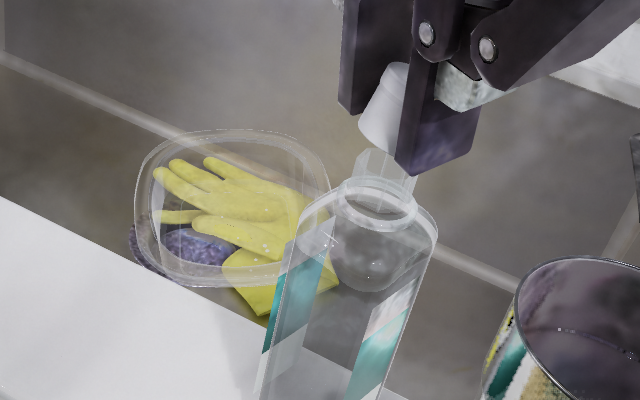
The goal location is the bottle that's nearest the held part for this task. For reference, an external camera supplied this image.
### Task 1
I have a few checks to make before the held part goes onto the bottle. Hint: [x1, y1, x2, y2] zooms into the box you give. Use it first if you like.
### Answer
[300, 100, 440, 240]
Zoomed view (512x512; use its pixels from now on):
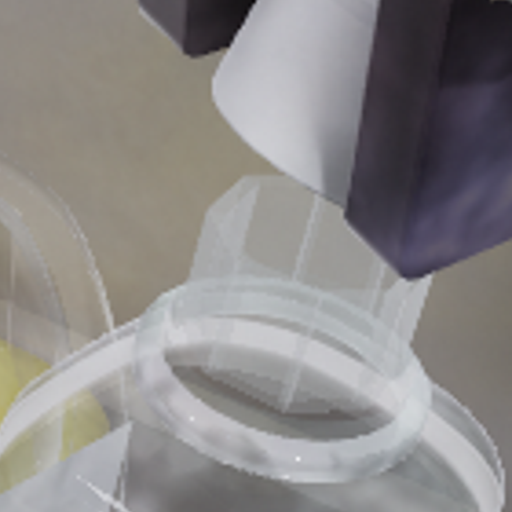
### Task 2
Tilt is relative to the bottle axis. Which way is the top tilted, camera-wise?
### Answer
Away from the camera.
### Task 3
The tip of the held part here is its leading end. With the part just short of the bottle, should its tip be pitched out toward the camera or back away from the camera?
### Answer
Back away from the camera
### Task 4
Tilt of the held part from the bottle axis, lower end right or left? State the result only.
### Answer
left
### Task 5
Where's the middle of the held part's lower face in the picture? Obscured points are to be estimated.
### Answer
[346, 152]
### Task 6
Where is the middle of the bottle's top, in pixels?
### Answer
[322, 235]
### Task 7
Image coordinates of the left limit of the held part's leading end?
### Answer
[211, 81]
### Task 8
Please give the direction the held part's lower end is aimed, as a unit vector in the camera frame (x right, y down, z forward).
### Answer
[-0.42, 0.80, 0.43]
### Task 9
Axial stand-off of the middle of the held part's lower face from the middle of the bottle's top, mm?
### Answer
8.0 mm
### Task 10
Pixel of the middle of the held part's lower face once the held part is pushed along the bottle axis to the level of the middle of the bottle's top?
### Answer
[320, 238]
